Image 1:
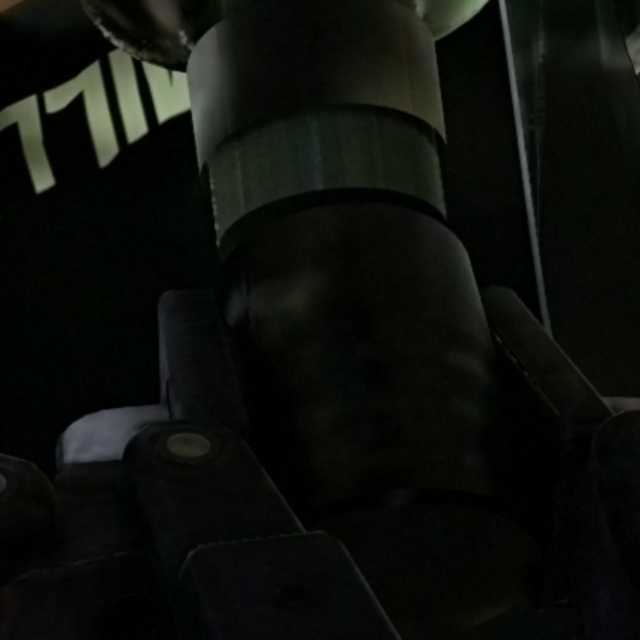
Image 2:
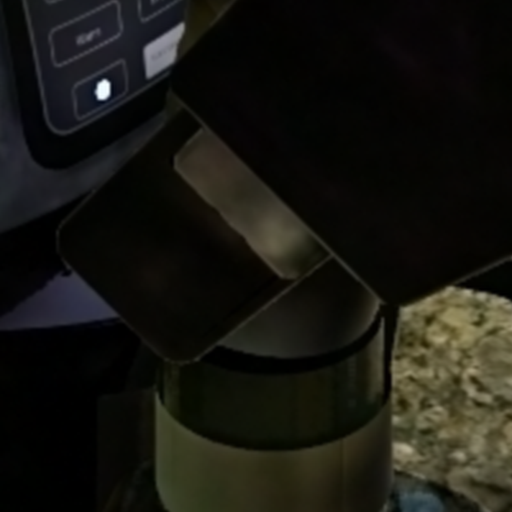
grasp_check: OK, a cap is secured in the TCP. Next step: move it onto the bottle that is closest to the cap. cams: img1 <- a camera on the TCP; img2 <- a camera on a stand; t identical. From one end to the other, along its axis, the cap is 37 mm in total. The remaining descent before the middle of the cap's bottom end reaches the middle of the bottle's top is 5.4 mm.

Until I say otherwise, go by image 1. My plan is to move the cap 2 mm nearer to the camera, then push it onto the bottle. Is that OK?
Not yet. Tilt the cap's back end 2.7° to the left and 13.8° further from the camera, pivoting on its leading end. Then make that move, and push it straight on.
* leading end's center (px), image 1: (340, 290)
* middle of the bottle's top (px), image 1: (332, 244)
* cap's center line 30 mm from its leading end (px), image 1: (382, 514)
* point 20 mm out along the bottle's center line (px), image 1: (352, 401)
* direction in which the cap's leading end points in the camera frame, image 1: [-0.01, -0.71, 0.71]
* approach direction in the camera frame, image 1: [-0.02, -0.86, 0.51]
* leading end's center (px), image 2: (256, 273)
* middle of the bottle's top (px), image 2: (272, 309)
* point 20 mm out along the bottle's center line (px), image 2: (271, 168)
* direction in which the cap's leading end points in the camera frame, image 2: [-0.19, 0.78, 0.60]
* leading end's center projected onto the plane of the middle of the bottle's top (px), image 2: (257, 309)
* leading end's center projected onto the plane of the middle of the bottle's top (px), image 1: (335, 250)
